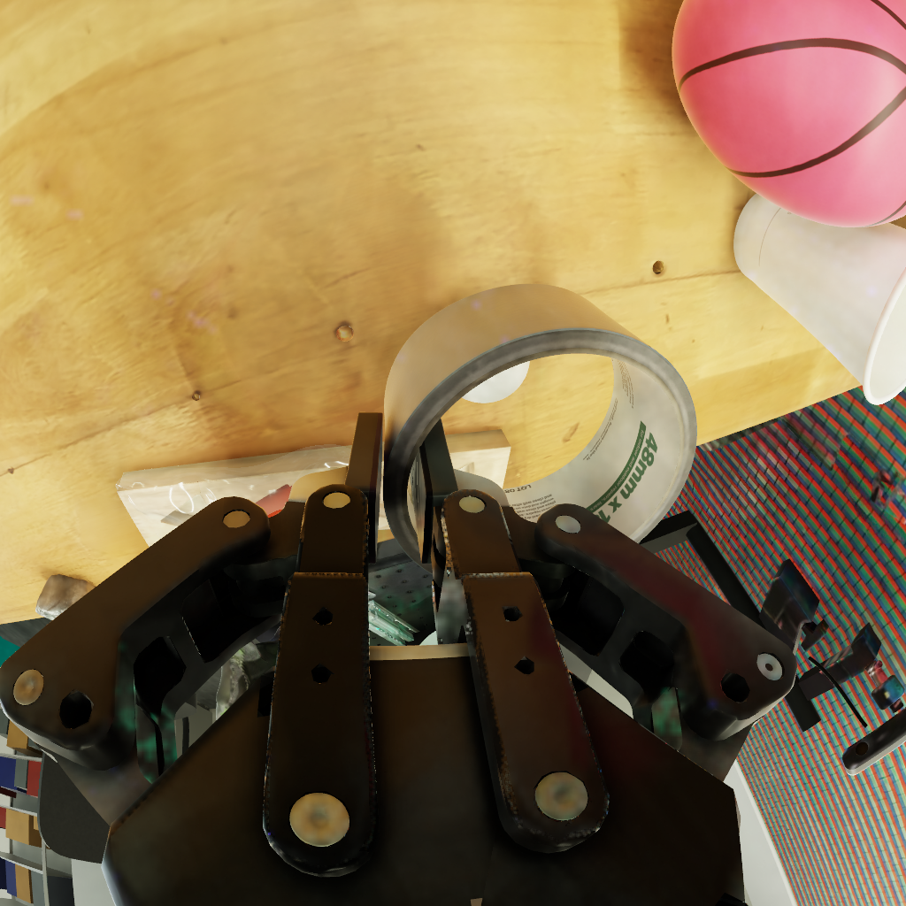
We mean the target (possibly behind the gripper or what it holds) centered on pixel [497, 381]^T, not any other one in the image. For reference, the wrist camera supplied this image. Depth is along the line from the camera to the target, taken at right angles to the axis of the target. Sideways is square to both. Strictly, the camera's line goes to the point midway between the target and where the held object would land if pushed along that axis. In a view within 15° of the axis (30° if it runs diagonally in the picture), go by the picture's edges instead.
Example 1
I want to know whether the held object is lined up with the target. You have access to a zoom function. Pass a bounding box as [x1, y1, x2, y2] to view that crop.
[260, 230, 680, 650]
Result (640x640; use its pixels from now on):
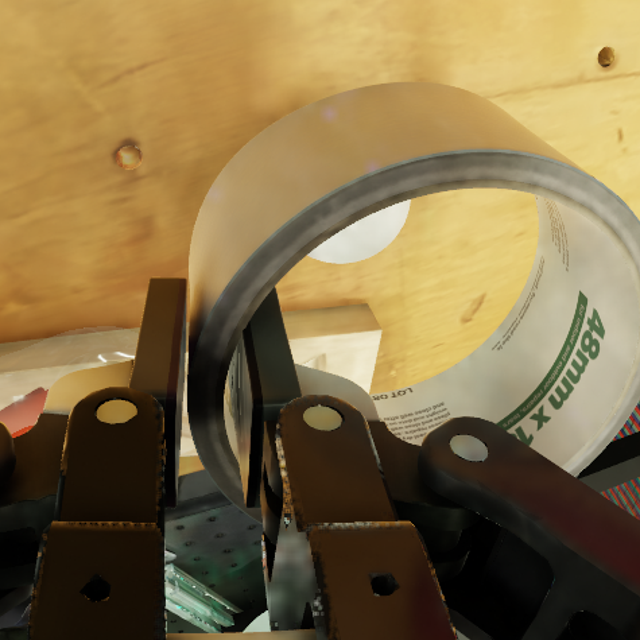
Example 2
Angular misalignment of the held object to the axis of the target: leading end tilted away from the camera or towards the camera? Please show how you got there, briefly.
Leading end at (386,268)
30 mm back along its center line: (422,339)
If it were straight, that would be at (434,353)
The difference has a component of 16.3 px towards the camera
At about 3.19 px/mm, that's 16.3 / 3.19 = 5.1 mm
Its back end leans asin(5.1 / 30) = 10° that way, so its leading end points away from the camera
Answer: away
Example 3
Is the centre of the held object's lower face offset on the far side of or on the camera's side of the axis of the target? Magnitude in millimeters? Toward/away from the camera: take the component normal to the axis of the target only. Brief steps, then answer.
Leading end at (386,268), target at (361,230)
Gap along the axis ≈ 20.5 mm
Pushed straight on, it lands at (359,221)
Its miss has a component of 8.5 px towards the camera
Scale that way ≈ 3.03 px/mm
Offset = 8.5 / 3.03 = 2.8 mm
Answer: camera's side, 2.8 mm
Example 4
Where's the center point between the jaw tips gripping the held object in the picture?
(206,330)
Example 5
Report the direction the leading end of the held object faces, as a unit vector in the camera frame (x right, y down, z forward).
[-0.14, -0.56, 0.82]
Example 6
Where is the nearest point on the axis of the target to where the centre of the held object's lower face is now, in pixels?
(388,276)
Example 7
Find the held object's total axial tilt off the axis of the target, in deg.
10°
